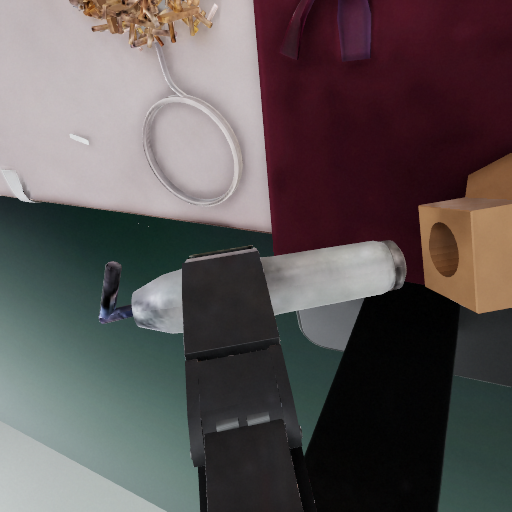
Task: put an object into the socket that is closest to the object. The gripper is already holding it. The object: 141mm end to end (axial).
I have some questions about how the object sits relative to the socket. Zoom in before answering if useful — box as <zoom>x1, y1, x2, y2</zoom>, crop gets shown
<zoom>240, 150, 490, 400</zoom>
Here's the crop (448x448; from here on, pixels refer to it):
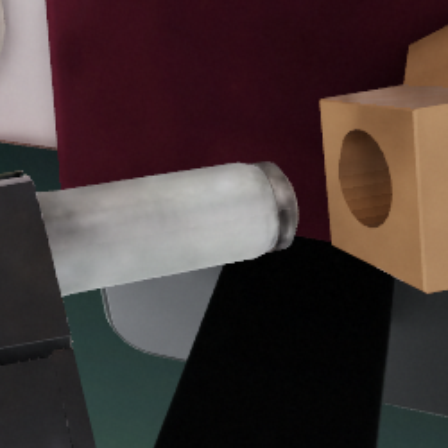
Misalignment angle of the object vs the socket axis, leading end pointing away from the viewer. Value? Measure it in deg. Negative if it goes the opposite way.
1
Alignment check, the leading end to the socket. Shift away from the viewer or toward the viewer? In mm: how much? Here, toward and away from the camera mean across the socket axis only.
toward, 2.0 mm
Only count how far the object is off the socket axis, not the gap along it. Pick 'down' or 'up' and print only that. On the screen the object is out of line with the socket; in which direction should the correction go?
up
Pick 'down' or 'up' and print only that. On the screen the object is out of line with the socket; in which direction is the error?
down
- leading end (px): (284, 203)
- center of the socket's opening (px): (363, 178)
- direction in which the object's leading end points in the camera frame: [0.98, -0.17, 0.05]
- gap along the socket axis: 20.9 mm
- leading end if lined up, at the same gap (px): (285, 192)
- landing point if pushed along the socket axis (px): (361, 189)
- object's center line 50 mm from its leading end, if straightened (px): (96, 236)
